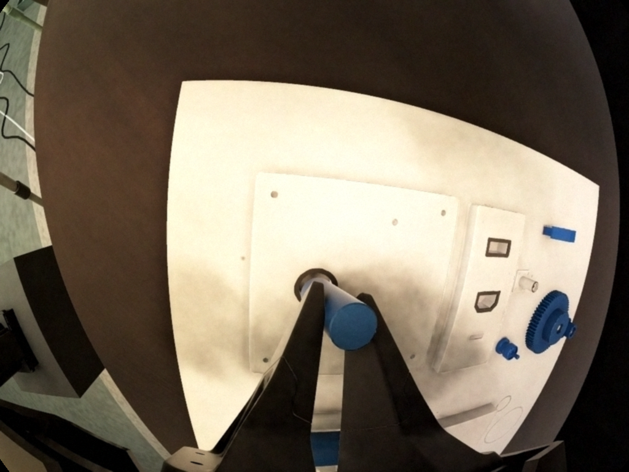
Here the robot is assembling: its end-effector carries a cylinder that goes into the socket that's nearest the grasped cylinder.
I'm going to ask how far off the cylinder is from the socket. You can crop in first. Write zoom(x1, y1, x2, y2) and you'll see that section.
zoom(240, 230, 390, 380)
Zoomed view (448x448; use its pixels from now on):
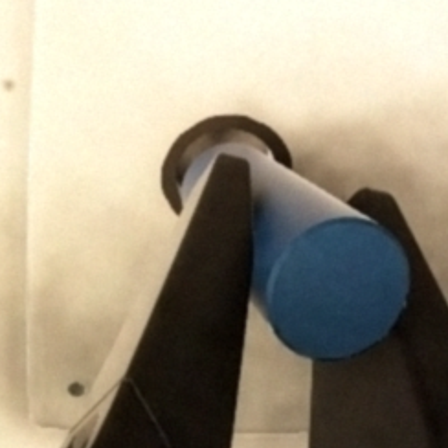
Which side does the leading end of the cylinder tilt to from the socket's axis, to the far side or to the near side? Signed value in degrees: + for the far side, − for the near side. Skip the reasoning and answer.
7
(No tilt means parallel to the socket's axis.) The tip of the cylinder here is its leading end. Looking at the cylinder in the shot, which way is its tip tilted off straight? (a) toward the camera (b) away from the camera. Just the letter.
b
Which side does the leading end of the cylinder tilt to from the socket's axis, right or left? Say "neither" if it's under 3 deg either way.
Left
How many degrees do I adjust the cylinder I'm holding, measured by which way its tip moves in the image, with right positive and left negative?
9°
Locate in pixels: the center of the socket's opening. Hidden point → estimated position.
(226, 177)
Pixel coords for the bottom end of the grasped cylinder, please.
(229, 191)
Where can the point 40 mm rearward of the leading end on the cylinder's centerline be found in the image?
(313, 266)
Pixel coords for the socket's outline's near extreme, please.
(211, 131)
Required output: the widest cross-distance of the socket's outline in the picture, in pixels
102 px
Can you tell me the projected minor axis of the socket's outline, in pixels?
93 px
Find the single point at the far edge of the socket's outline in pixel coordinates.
(241, 220)
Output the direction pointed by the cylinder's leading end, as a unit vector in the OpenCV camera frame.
[-0.23, -0.01, 0.97]
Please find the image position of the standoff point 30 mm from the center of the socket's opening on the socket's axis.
(254, 257)
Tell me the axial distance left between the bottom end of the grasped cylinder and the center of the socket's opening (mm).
6.5 mm
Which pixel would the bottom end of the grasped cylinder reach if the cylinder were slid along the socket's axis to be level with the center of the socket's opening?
(224, 176)
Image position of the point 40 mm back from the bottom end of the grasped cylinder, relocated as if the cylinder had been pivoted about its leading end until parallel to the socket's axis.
(274, 321)
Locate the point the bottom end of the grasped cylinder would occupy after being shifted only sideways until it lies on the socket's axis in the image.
(231, 191)
